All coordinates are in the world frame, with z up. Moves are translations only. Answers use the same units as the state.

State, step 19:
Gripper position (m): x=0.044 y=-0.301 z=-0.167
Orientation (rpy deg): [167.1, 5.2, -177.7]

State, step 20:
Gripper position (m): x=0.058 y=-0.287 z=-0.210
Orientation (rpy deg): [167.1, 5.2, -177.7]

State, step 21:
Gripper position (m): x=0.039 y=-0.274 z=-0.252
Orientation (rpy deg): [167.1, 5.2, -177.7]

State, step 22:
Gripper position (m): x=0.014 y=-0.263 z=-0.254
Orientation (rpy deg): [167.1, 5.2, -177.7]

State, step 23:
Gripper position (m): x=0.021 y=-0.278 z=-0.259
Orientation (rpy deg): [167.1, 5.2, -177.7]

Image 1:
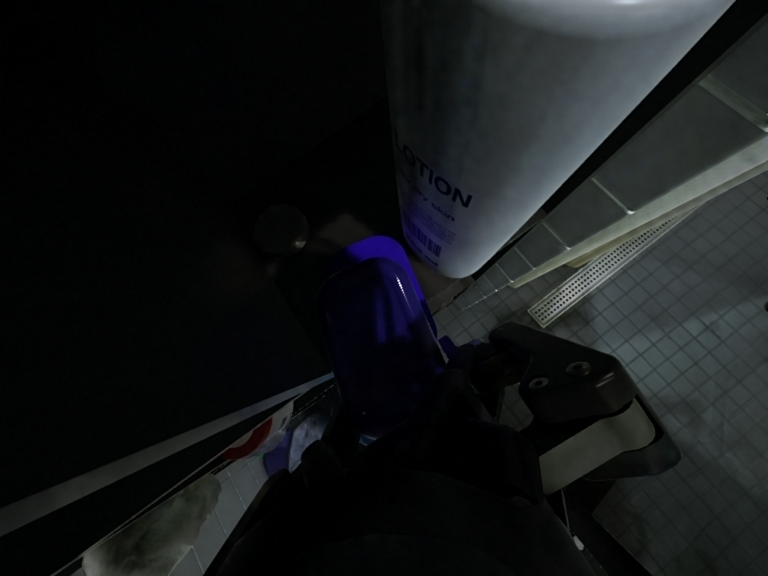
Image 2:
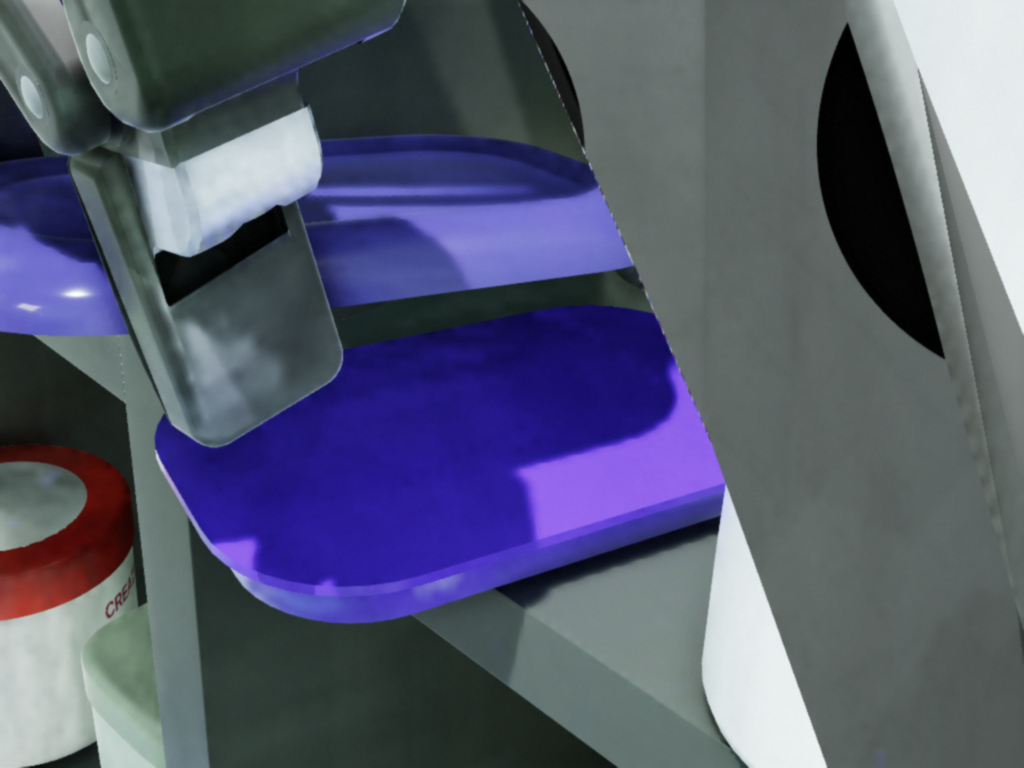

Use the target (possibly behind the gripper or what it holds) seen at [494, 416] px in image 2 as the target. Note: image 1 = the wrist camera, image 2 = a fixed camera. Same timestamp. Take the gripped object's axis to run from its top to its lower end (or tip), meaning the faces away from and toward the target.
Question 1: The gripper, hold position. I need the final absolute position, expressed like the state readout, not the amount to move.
x=0.021 y=-0.278 z=-0.259
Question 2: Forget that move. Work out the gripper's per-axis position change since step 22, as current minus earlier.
x=0.007 y=-0.015 z=-0.005
